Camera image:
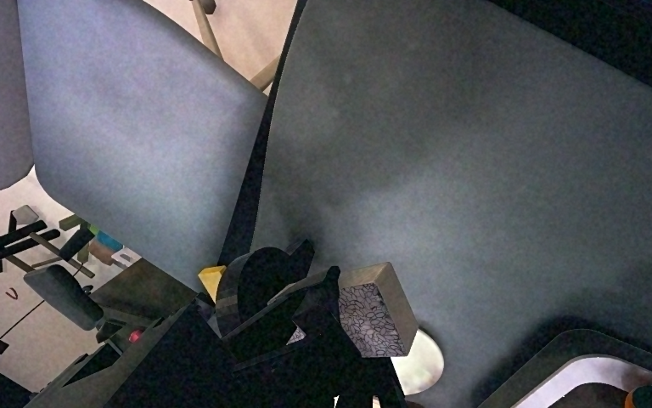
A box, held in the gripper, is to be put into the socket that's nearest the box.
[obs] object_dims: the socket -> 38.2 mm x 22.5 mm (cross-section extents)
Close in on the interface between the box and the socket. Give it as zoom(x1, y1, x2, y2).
zoom(190, 158, 440, 408)
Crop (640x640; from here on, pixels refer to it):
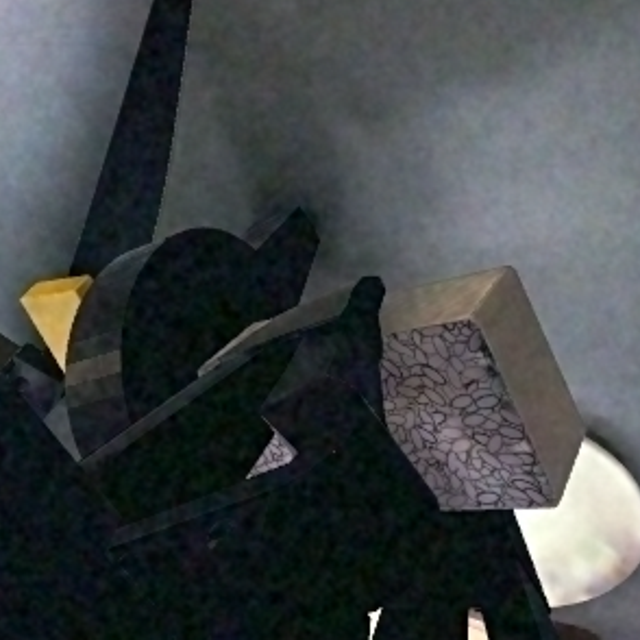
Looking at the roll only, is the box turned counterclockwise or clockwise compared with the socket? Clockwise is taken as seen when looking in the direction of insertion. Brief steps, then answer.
Across its leading end, its midline runs from x=223, y=345 to x=288, y=484
Matched to the socket, that would run from x=212, y=357 to x=297, y=469
So it's rolled about 14° clockwise
=> Clockwise
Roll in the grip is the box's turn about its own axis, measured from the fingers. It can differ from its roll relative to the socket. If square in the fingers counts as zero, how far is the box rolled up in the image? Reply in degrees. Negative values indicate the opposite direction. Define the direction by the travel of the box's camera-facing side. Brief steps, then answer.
Across its leading end, its midline runs from x=223, y=345 to x=288, y=484
Square in the fingers, that would run from x=212, y=357 to x=298, y=469
So it's rolled about 14° up in the image
=> 14
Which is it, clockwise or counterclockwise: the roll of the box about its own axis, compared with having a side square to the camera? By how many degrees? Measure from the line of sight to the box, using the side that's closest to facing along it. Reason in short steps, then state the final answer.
Across its leading end, its midline runs from x=223, y=345 to x=288, y=484
Square to the camera, that would run from x=250, y=334 to x=262, y=501
So it's rolled about 29° counterclockwise
=> Counterclockwise, 29°
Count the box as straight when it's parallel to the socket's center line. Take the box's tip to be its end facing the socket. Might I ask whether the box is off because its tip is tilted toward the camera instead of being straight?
No
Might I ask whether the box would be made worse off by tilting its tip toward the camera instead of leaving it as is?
No
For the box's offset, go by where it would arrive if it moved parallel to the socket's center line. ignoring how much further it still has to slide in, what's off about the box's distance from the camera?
it's too close
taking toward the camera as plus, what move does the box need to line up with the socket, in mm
-4.3 mm
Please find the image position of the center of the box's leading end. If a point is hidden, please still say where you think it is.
x=256, y=415
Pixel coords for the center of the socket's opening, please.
x=231, y=362
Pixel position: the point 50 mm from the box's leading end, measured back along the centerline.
x=429, y=392
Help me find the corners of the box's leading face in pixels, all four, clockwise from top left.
x=193, y=370, x=250, y=323, x=312, y=455, x=262, y=515
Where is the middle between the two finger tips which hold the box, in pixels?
x=398, y=369
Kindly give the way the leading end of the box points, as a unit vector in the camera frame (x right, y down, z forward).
[-0.77, 0.31, 0.56]
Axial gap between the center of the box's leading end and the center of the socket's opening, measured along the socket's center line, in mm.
8.5 mm
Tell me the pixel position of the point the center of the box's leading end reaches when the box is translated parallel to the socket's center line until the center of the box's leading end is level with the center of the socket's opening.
x=229, y=420
